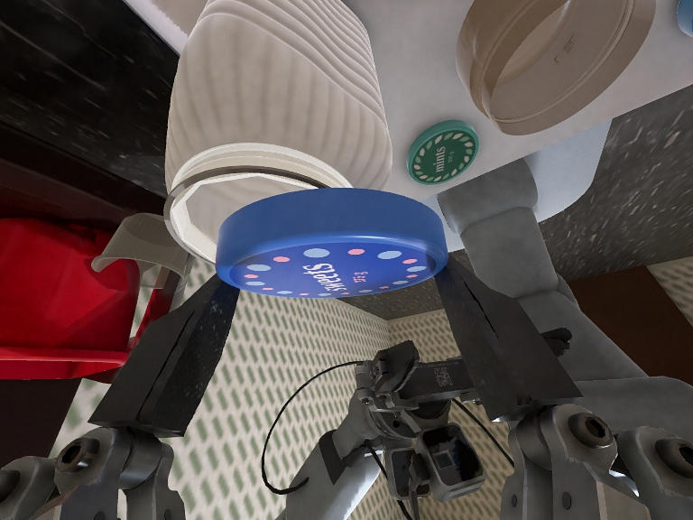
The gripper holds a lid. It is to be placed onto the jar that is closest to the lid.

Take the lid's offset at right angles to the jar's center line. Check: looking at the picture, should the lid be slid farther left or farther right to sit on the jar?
Farther left
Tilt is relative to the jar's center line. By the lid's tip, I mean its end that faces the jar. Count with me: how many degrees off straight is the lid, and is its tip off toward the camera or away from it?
10.0 degrees, toward the camera.
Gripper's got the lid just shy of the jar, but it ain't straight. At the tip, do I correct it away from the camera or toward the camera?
Away
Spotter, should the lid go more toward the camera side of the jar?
No
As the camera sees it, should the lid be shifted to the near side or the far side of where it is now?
the far side
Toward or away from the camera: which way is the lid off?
Toward the camera
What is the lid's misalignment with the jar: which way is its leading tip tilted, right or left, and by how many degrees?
Left, 1.7 degrees
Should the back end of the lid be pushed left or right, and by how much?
Left, 1.7°
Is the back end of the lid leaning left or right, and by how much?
Right, 1.7°
